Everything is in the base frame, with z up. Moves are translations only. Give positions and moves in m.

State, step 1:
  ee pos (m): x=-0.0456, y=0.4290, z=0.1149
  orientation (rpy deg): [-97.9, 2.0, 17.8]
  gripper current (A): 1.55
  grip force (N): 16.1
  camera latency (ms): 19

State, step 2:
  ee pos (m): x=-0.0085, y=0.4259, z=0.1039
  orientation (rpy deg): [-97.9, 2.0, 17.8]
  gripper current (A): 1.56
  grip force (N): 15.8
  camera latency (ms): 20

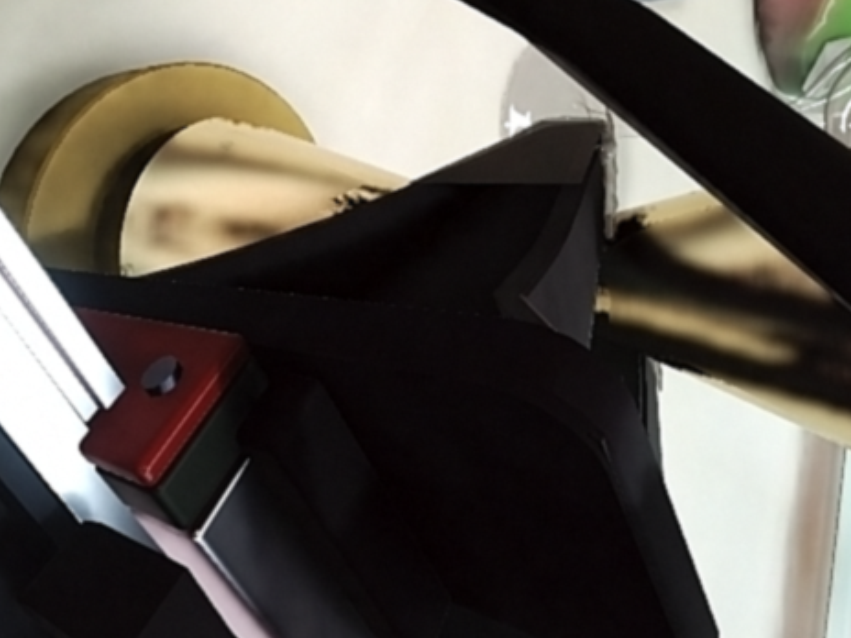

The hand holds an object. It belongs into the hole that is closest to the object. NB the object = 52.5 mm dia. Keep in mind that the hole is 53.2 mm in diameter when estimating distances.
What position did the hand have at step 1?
x=-0.0456, y=0.4290, z=0.1149
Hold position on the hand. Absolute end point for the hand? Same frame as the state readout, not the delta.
x=-0.0085, y=0.4259, z=0.1039
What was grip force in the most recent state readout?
15.8 N
